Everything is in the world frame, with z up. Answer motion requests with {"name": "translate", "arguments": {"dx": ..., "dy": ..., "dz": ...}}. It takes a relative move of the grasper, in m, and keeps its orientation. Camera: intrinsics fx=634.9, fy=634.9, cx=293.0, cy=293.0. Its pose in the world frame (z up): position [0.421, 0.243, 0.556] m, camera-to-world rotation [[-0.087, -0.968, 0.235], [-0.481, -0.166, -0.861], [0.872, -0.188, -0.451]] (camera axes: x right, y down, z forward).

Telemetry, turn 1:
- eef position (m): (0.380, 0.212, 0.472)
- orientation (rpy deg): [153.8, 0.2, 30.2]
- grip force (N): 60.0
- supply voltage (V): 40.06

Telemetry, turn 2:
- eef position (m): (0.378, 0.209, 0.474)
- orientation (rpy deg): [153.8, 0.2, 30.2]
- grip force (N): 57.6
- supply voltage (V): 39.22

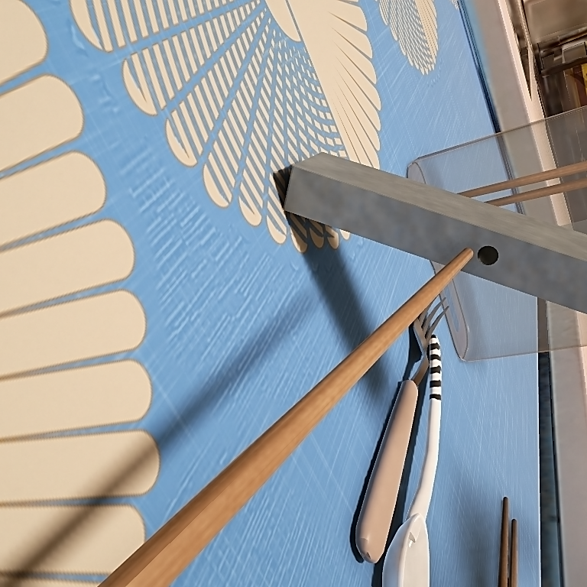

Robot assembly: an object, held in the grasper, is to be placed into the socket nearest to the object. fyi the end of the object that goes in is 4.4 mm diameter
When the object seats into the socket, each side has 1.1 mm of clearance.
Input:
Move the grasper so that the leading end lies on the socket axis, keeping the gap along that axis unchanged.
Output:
{"name": "translate", "arguments": {"dx": -0.003, "dy": -0.002, "dz": 0.005}}
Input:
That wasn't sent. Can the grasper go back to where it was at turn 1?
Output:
{"name": "translate", "arguments": {"dx": 0.002, "dy": 0.003, "dz": -0.002}}
